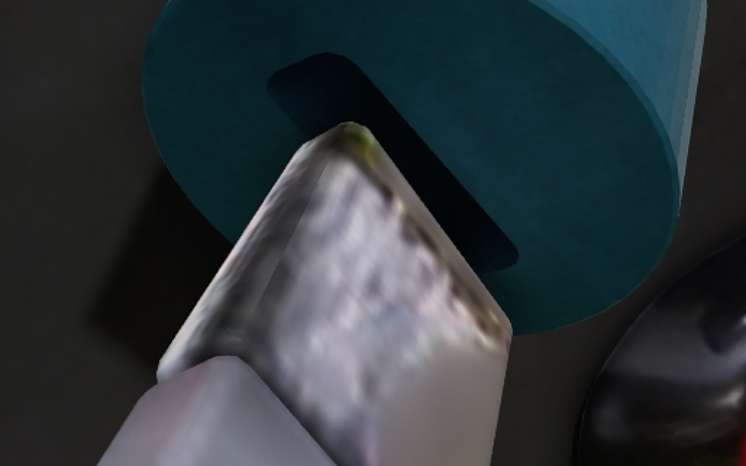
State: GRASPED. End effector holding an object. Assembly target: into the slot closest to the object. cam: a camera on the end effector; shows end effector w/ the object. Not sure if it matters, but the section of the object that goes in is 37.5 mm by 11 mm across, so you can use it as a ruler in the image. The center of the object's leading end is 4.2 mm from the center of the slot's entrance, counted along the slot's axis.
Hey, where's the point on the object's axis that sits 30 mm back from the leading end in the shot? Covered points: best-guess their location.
(357, 390)

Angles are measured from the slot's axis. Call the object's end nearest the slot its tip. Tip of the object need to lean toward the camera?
Yes

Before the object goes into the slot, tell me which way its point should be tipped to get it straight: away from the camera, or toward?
Toward

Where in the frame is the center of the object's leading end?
(412, 237)

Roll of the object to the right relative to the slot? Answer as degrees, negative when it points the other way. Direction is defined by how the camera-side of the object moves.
-1

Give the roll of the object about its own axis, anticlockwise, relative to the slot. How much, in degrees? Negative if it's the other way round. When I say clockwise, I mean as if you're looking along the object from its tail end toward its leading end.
1

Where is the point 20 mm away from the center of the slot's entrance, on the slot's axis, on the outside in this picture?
(349, 300)

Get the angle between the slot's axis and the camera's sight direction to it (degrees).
50°

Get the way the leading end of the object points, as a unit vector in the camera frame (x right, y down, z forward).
[0.17, -0.48, 0.86]

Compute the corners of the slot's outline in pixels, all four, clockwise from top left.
(254, 81), (338, 43), (530, 262), (446, 282)

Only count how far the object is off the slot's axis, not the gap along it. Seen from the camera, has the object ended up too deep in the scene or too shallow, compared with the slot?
Too deep

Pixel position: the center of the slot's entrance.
(398, 176)

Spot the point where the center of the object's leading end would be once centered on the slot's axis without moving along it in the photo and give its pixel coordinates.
(388, 200)
